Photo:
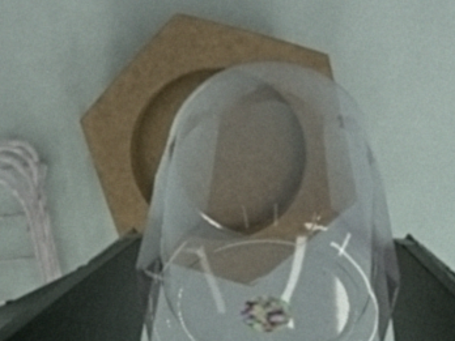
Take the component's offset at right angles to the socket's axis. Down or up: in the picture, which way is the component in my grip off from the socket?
up

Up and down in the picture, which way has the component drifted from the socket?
Up

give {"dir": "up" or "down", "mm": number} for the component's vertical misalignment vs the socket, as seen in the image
{"dir": "up", "mm": 8}

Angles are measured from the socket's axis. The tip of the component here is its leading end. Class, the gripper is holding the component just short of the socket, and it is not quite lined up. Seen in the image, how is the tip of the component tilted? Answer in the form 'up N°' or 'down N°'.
up 12.7°

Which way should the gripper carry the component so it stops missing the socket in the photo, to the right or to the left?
It should carry it to the left.
